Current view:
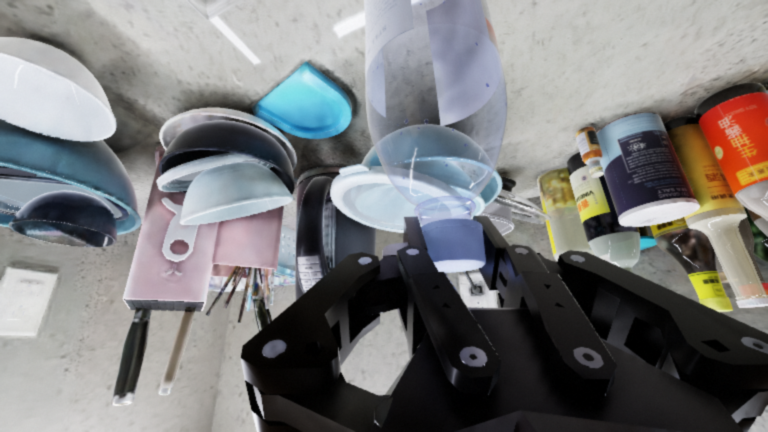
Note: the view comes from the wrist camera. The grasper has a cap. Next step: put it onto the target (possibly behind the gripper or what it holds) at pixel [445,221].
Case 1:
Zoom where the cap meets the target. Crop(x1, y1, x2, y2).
crop(400, 200, 510, 310)
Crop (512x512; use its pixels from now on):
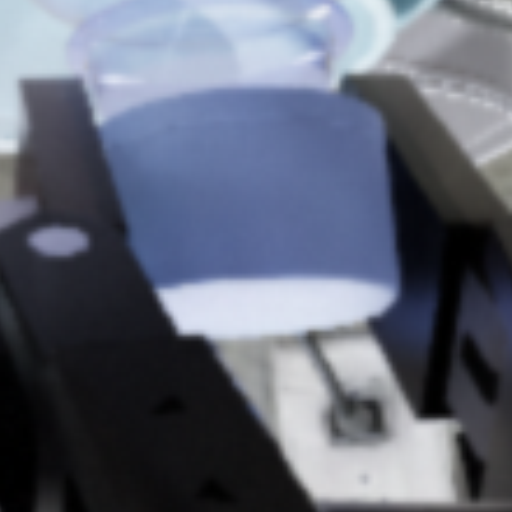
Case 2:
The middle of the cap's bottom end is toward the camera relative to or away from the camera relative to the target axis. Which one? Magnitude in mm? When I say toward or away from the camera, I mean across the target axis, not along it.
Toward, 2 mm
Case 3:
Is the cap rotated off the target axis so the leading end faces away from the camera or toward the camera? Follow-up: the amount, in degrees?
Toward, 1°
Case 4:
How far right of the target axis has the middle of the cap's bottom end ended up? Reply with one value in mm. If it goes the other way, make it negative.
2
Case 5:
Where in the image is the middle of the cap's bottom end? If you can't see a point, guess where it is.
(233, 135)
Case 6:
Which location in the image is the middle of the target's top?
(211, 98)
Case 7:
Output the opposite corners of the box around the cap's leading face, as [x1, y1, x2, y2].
[88, 84, 383, 177]
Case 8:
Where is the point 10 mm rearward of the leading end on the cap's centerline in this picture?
(241, 228)
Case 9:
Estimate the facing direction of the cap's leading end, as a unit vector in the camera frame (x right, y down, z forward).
[-0.01, -0.93, 0.35]
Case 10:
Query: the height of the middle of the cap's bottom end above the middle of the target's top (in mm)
5 mm
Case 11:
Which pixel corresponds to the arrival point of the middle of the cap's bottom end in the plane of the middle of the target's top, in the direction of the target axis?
(228, 90)
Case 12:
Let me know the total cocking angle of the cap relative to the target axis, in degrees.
2°
